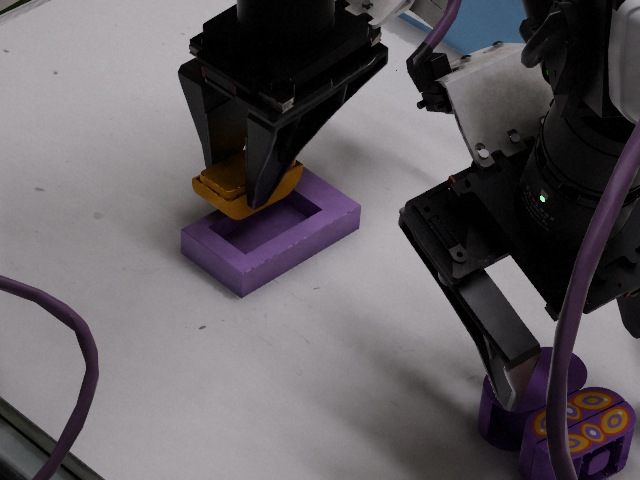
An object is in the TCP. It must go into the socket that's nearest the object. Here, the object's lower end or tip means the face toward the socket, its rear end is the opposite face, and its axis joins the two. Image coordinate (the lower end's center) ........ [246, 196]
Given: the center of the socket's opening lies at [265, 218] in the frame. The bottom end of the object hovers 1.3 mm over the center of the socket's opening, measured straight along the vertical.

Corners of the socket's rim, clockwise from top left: [207, 227], [285, 183], [322, 209], [245, 254]
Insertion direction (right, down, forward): [-0.06, 0.76, 0.65]
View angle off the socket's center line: 50 degrees
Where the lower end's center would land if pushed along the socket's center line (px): [246, 197]
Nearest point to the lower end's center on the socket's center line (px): [265, 216]
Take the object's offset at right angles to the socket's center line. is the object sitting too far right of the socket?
no
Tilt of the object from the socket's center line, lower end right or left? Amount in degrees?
2 degrees left
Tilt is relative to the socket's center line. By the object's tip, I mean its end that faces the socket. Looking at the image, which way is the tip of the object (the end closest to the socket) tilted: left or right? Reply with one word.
left
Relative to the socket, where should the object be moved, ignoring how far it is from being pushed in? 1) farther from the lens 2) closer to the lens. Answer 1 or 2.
2
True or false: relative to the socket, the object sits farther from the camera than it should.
True
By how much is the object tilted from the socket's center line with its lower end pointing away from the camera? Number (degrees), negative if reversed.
-2
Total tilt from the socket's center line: 3 degrees
